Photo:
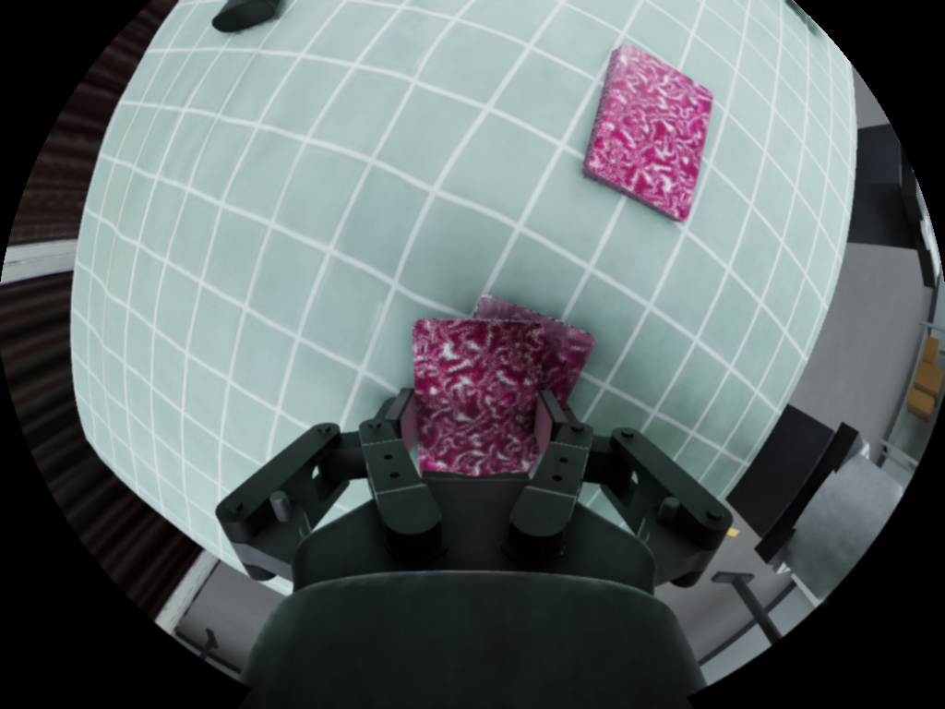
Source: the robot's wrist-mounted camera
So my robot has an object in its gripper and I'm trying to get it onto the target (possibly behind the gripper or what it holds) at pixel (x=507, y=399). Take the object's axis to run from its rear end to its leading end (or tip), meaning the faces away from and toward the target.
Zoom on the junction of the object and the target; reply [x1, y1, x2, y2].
[350, 180, 750, 580]
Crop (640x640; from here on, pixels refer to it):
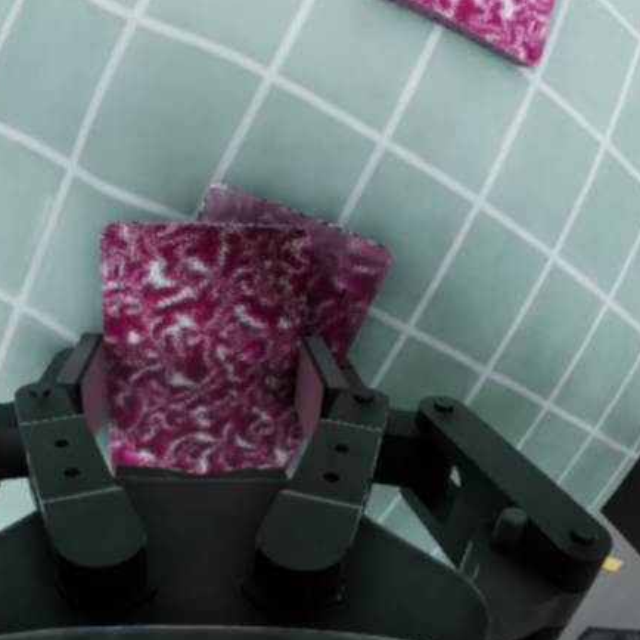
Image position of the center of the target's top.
(252, 352)
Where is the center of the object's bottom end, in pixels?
(201, 368)
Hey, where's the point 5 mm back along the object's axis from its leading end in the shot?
(201, 375)
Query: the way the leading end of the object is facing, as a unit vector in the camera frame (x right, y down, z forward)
[0.01, -0.27, 0.96]
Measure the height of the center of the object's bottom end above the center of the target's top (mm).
3.2
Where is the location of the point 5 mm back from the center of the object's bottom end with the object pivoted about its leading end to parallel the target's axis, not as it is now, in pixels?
(201, 375)
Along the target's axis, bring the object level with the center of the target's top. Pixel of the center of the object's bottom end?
(201, 363)
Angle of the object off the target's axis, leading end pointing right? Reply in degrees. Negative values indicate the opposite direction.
+1
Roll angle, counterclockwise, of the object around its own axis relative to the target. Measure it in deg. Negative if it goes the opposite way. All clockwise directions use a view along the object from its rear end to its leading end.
+19
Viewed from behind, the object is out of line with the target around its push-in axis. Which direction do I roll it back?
Clockwise
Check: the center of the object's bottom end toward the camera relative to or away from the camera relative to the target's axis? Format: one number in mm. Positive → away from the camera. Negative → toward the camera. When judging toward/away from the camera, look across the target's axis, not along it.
+1.1
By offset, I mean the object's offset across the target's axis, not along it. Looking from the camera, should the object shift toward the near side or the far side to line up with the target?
Near side
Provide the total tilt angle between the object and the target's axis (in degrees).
1
